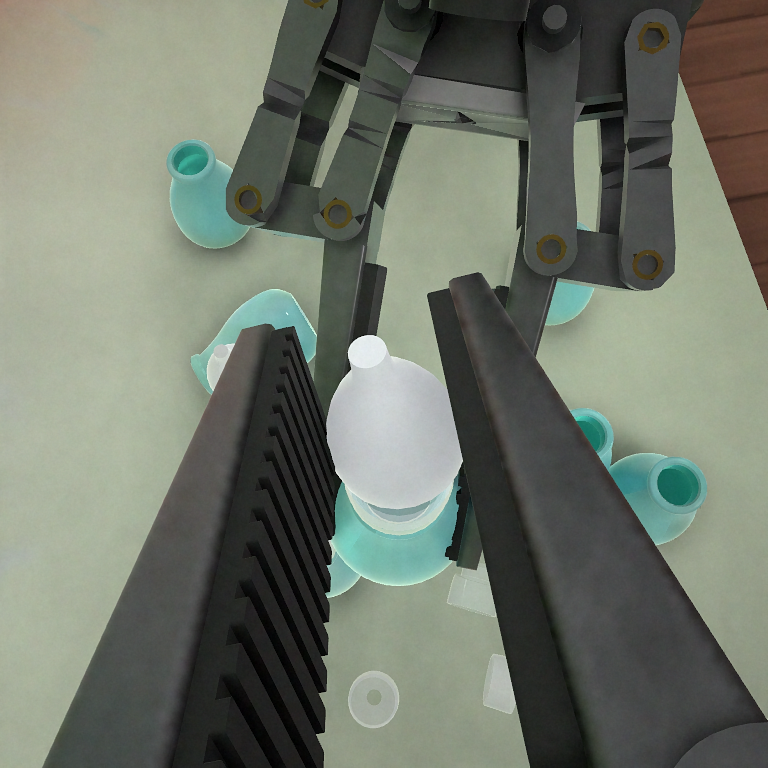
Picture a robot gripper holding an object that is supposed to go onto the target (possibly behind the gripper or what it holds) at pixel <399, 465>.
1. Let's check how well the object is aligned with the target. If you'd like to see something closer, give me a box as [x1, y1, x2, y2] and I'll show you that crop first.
[240, 290, 560, 610]
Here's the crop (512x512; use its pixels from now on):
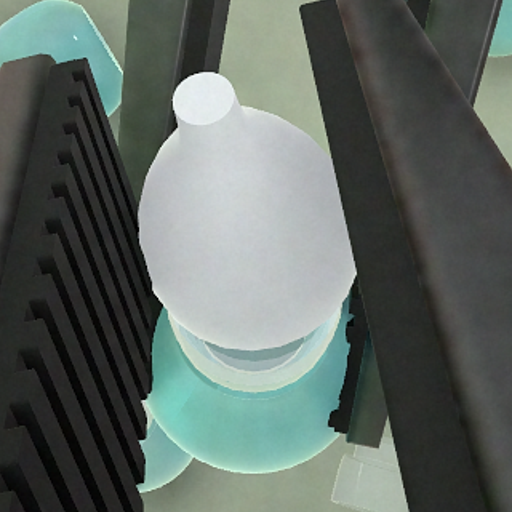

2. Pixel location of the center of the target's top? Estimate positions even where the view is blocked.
(254, 280)

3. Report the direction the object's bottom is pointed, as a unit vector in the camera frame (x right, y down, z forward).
[0.16, 0.50, 0.85]

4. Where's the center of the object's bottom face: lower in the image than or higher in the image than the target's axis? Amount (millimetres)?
0 mm

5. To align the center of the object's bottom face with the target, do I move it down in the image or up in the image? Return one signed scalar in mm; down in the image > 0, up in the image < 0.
0

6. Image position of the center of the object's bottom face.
(254, 251)

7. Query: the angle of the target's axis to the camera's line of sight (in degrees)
11

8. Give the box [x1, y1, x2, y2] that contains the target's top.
[164, 193, 344, 372]

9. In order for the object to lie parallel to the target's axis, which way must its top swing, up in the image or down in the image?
Down

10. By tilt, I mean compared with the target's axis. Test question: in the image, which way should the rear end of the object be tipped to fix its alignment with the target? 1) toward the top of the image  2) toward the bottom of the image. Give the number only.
2

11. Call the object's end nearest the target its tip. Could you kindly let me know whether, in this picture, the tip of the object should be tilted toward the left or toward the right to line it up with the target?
The tip should be tilted toward the left.

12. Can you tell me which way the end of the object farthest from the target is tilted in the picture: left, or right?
Left

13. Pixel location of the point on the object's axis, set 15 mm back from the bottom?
(228, 171)

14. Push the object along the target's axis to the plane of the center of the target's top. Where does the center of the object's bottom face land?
(255, 284)

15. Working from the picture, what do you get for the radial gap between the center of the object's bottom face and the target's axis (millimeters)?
0
